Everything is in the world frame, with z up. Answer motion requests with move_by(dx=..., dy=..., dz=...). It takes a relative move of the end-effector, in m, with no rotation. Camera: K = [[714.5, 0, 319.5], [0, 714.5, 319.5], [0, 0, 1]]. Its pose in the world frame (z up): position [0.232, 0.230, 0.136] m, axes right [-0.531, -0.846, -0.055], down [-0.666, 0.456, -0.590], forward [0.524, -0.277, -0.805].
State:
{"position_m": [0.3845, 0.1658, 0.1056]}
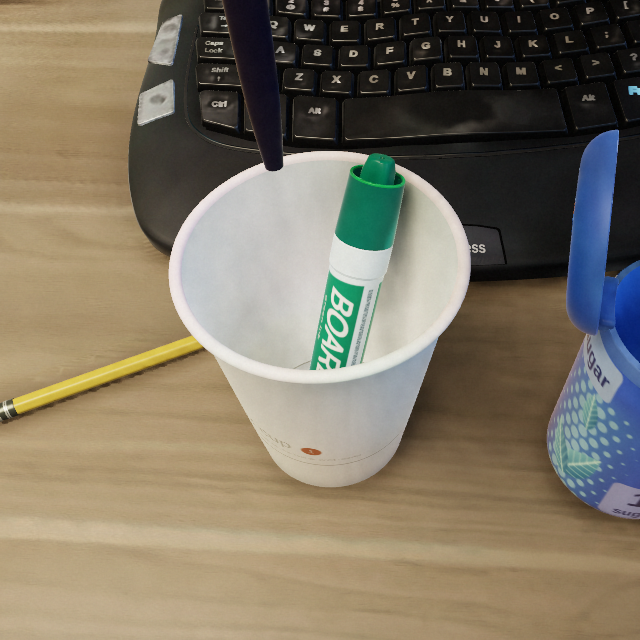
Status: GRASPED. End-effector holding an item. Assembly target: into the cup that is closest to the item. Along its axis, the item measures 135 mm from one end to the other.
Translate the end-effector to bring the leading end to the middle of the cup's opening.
move_by(dx=-0.0124, dy=-0.0049, dz=-0.0267)
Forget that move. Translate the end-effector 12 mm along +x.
move_by(dx=0.0120, dy=0.0000, dz=0.0000)
